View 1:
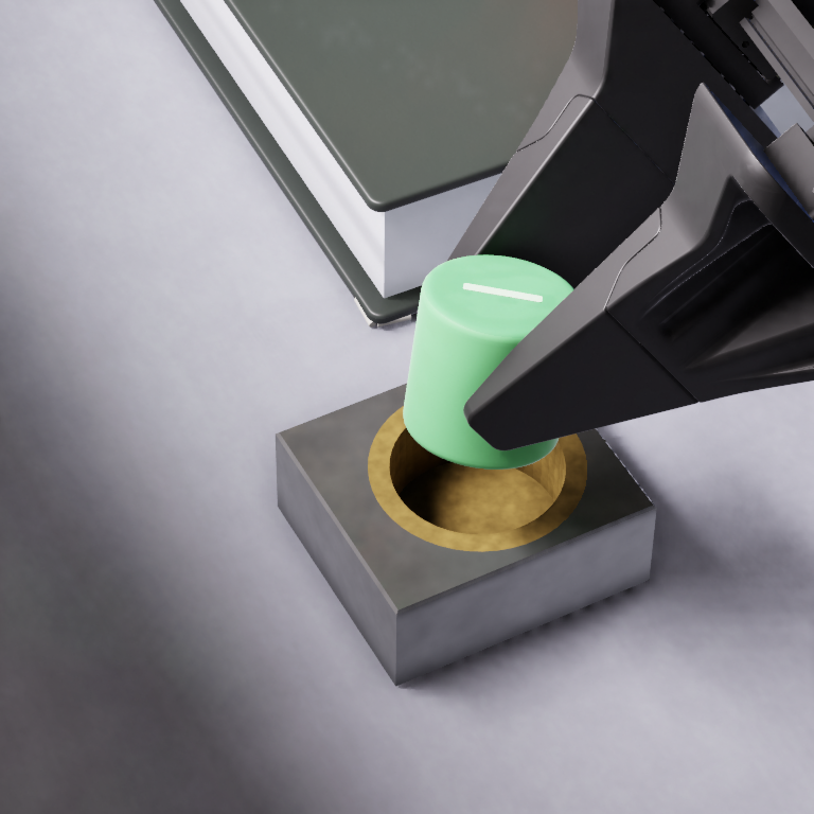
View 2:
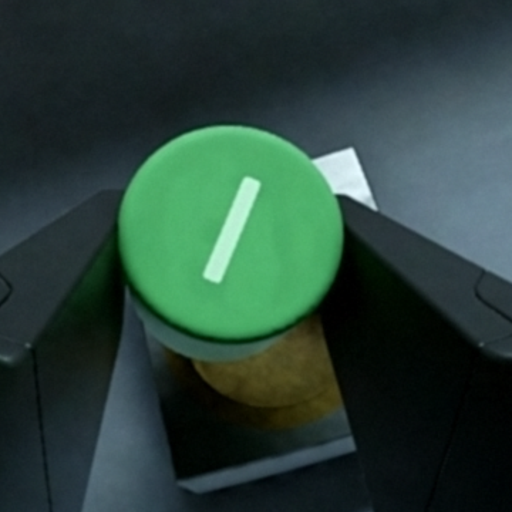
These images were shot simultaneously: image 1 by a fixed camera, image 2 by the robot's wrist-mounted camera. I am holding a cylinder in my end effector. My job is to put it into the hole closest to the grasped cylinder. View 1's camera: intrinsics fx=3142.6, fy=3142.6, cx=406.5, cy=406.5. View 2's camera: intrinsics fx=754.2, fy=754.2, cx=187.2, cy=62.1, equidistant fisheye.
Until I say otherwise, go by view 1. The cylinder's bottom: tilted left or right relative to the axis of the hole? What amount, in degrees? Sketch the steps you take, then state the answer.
Bottom at (480, 427)
20 mm back along its center line: (496, 333)
If it were straight, that would be at (483, 351)
The difference has a component of 11.8 px right
At about 5.71 px/mm, that's 11.8 / 5.71 = 2.1 mm
Its tail end leans asin(2.1 / 20) = 6° that way, so its bottom points left
So: Left, 6 degrees
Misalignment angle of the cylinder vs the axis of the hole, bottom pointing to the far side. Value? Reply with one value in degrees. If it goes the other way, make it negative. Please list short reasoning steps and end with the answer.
If it were straight, the cylinder would be seen about 42° from end-on
It's seen about 57° from end-on
Its tail end leans 57 - 42 = 15° to the far side, so its bottom points to the near side
So: -15
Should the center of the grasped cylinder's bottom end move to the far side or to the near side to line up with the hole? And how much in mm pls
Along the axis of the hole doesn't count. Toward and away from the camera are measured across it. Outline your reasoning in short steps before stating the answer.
View 1: bottom at (480, 427), hole at (477, 466)
View 2: bottom at (217, 273), hole at (273, 318)
Let g be the gap along the axis, d the offset away from view 1's camera, and s the offset to the right in view 1
s ≈ 0.2 mm
In view 1 it looks 6.9 mm out along the axis: 0.65 g + 0.76 d = 6.9
In view 2 it looks 9.4 mm out along the axis: 0.32 g - 0.5 d - 0.8 s = 9.4
Solving: g = 18.9 mm, d = -7.1 mm
So: Far side, 7.1 mm
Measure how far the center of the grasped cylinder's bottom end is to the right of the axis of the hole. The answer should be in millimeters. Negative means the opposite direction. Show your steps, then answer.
Bottom at (480, 427), hole at (477, 466)
Gap along the axis ≈ 18.9 mm
Pushed straight in, it lands at (477, 496)
Its miss has a component of 1.3 px right
Scale that way ≈ 5.42 px/mm
Offset = 1.3 / 5.42 = 0.2 mm
So: +0.2
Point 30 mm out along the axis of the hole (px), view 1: (482, 356)
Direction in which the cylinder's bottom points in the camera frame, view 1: [-0.12, 0.83, 0.54]
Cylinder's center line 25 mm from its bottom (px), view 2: (230, 235)
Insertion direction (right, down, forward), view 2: [0.20, 0.60, 0.78]
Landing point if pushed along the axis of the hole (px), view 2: (234, 311)
